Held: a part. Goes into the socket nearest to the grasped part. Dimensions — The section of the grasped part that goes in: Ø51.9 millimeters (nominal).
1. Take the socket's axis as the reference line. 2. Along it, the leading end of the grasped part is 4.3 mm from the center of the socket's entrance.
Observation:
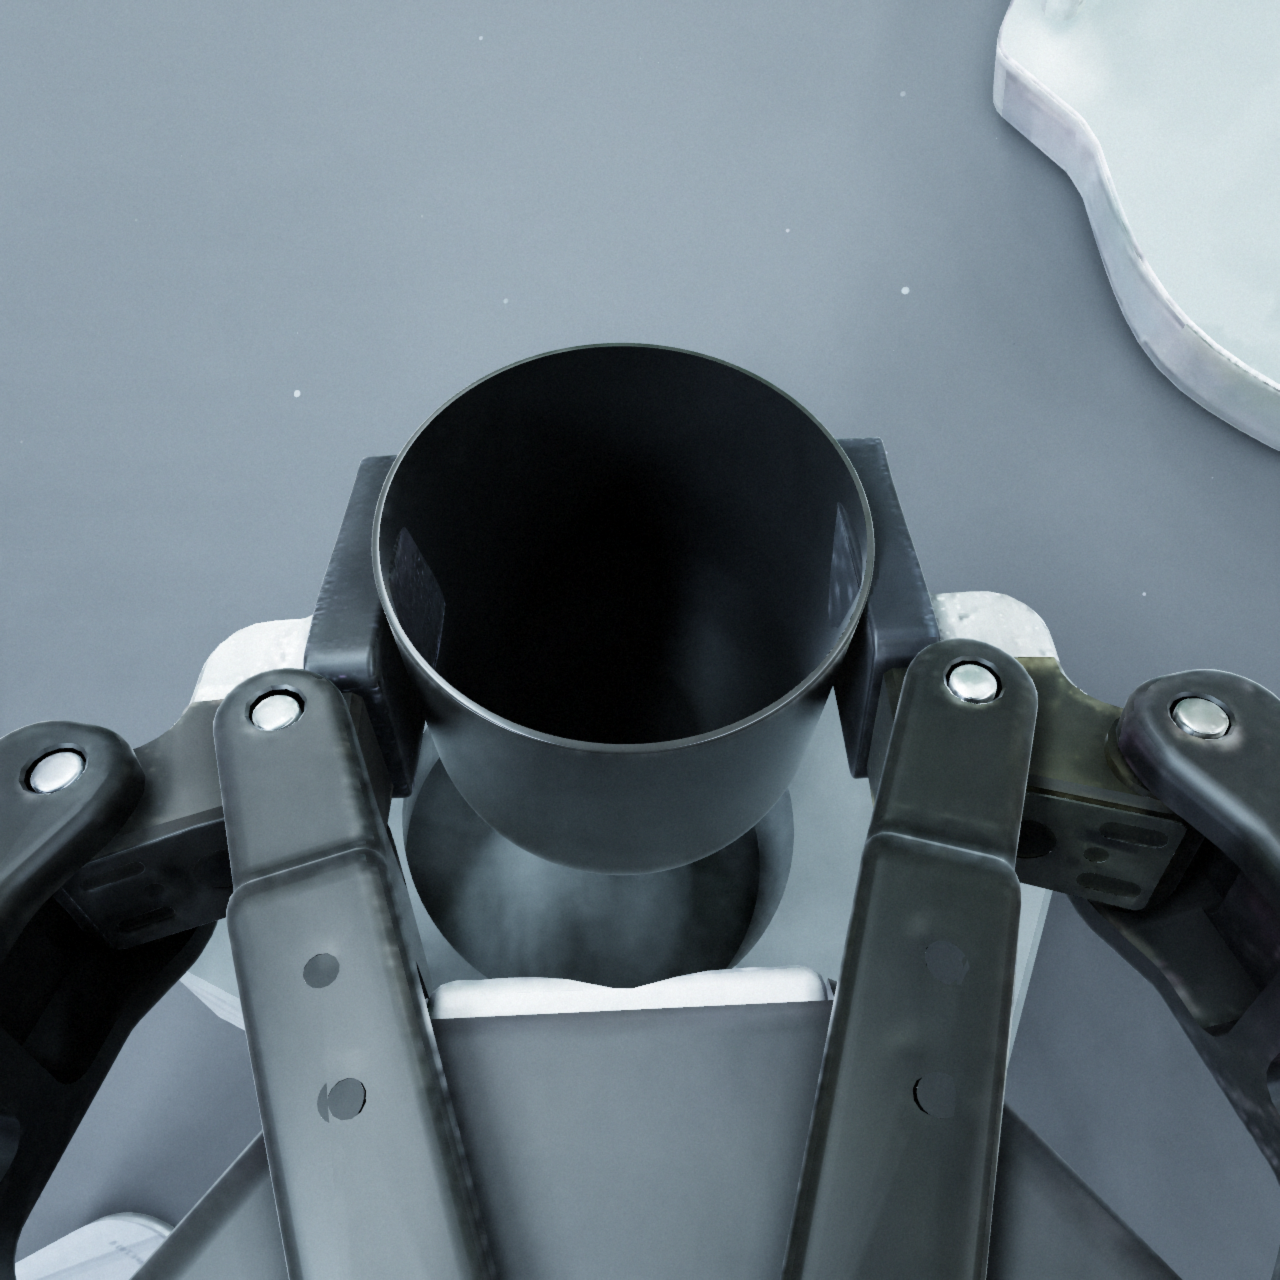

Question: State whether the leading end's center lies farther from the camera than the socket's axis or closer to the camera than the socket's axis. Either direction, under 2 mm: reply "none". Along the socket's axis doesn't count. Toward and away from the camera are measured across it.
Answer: farther
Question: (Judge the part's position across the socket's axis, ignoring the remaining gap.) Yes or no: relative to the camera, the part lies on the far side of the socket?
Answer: Yes
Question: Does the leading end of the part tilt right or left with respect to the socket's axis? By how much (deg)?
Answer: right, 8°
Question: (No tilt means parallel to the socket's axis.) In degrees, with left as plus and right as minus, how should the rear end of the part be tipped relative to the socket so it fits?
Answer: -8°
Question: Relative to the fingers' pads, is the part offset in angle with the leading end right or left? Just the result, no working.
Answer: left
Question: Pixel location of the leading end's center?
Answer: (621, 737)
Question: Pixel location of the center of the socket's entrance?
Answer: (603, 809)
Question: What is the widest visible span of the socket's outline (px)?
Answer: 395 px
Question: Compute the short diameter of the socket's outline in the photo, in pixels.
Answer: 373 px
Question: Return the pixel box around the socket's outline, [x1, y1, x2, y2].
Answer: [402, 636, 793, 1014]
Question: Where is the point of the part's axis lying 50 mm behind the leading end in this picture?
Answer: (624, 540)
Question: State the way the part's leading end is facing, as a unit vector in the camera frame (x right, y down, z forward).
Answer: [-0.02, 0.50, 0.86]
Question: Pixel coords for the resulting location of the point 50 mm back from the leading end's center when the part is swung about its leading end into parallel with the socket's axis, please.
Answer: (691, 556)
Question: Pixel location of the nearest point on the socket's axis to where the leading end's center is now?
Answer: (607, 799)
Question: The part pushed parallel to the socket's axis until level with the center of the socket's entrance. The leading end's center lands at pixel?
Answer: (617, 748)
